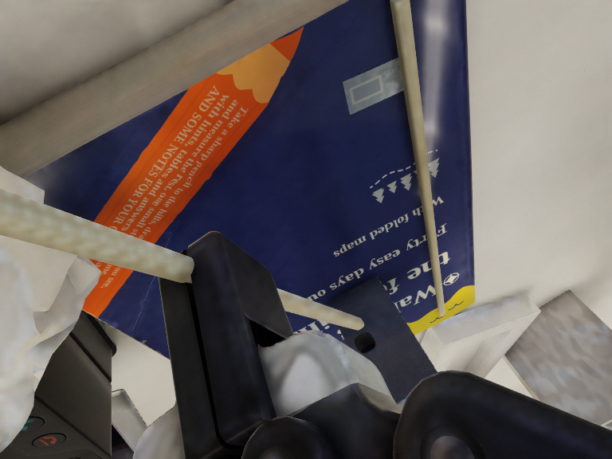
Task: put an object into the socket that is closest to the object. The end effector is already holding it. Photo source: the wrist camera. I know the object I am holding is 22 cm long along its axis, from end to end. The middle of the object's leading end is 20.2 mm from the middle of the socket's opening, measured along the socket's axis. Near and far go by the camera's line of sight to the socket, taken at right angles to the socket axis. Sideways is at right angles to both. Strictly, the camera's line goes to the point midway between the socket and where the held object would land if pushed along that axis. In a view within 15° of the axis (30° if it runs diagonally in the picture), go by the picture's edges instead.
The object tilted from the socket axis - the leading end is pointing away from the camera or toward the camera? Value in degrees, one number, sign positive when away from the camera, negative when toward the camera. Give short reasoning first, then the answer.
Leading end at [358, 323]
50 mm back along its center line: [325, 313]
If it were straight, that would be at [329, 269]
The difference has a component of 31.9 px toward the camera
At about 2.3 px/mm, that's 31.9 / 2.3 = 13.9 mm
Its tail end leans asin(13.9 / 50) = 16° that way, so its leading end points away from the camera
Answer: 16

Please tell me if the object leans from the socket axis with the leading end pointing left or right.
right

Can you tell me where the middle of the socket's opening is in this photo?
[364, 342]

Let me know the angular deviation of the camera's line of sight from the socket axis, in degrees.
24

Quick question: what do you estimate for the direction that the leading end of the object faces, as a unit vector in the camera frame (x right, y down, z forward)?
[0.36, 0.29, 0.89]

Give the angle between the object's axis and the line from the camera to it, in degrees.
14

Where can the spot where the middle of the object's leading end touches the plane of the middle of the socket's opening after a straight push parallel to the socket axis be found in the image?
[366, 340]
